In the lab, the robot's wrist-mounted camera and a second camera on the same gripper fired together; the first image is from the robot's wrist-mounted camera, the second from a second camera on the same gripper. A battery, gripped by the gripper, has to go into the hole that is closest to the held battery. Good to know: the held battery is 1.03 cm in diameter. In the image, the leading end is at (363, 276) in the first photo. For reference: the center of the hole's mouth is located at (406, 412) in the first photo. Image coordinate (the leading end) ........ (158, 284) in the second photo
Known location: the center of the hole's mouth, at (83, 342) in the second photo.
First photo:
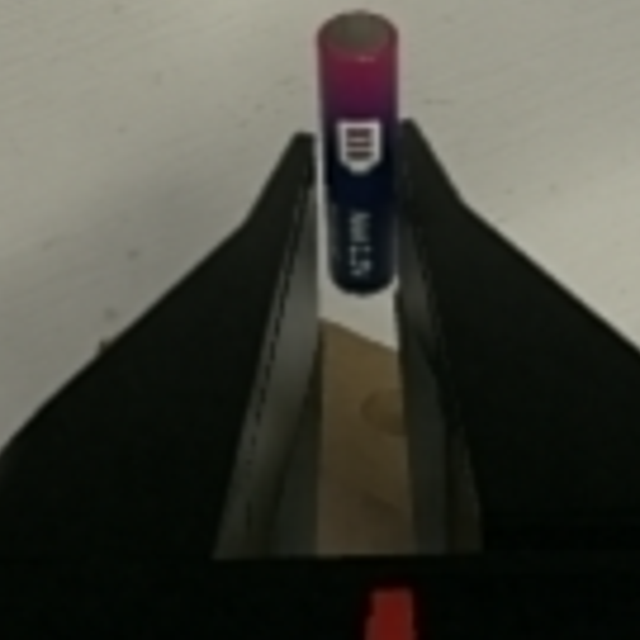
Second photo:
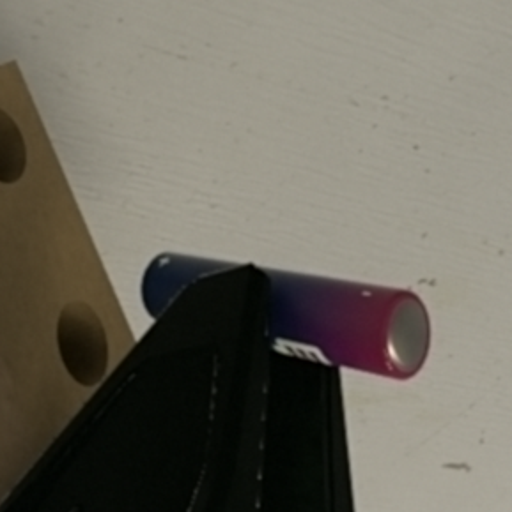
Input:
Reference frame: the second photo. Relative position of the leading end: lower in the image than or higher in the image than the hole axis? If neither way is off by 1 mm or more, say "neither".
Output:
higher

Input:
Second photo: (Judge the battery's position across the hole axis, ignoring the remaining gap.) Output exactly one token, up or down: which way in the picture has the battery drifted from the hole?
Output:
up
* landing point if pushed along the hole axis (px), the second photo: (54, 318)

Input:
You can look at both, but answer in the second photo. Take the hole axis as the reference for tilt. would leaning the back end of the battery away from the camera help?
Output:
yes

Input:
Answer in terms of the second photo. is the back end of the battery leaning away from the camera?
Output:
no
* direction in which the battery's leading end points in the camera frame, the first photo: [0.02, 0.79, 0.62]
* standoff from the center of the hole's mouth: 20.8 mm
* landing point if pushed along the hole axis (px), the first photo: (353, 406)

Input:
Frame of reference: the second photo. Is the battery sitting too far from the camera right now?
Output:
No

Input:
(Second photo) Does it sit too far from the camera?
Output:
No.
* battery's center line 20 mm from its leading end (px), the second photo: (255, 304)

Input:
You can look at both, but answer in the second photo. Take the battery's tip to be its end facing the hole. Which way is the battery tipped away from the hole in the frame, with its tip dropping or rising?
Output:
rising

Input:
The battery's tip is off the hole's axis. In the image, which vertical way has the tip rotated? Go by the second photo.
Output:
Up
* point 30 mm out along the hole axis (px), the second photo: (237, 296)
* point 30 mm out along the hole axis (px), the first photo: (422, 222)
